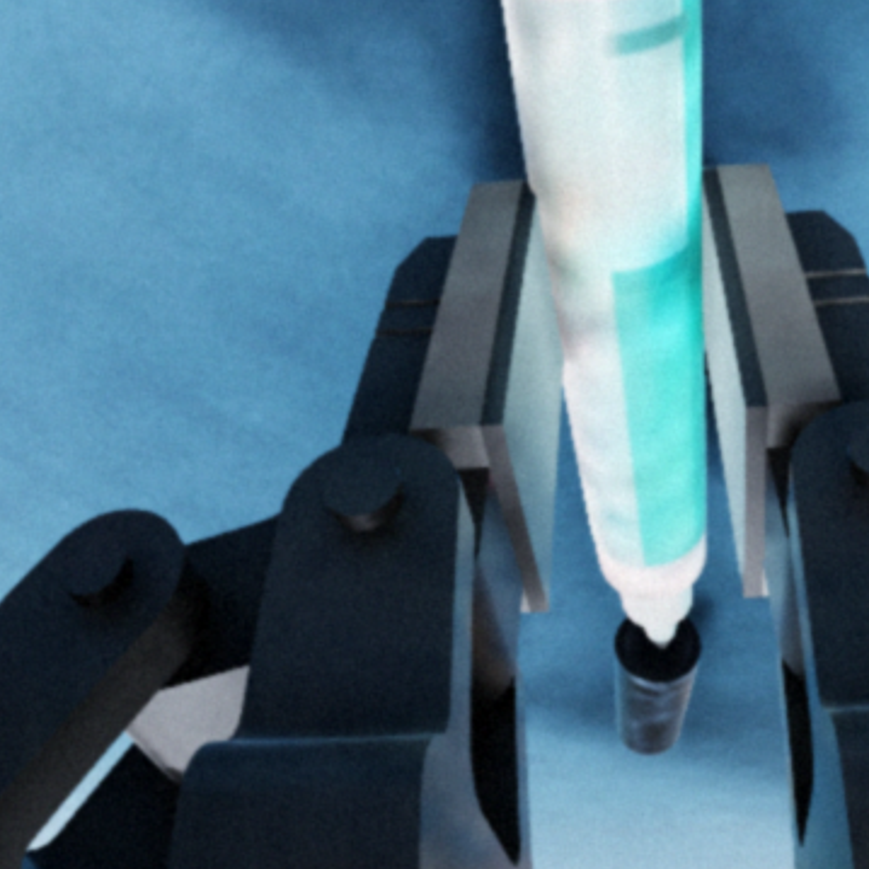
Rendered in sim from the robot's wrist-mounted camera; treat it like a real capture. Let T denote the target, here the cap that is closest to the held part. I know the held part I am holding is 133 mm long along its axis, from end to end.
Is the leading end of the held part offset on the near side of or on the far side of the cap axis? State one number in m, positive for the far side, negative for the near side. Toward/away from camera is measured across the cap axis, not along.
-0.0022
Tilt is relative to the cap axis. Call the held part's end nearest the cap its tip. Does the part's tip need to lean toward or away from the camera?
It needs to lean toward the camera.
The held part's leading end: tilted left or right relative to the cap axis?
Right
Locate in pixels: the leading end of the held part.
(662,643)
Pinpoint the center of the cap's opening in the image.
(658,643)
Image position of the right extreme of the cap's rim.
(691,647)
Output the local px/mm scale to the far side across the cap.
4.7
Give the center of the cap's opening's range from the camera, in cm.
17.8 cm
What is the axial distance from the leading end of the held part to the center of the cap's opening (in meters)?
0.0046 m
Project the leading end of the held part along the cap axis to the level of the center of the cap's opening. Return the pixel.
(660,654)
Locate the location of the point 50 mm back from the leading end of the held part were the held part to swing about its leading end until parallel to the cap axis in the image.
(682,478)
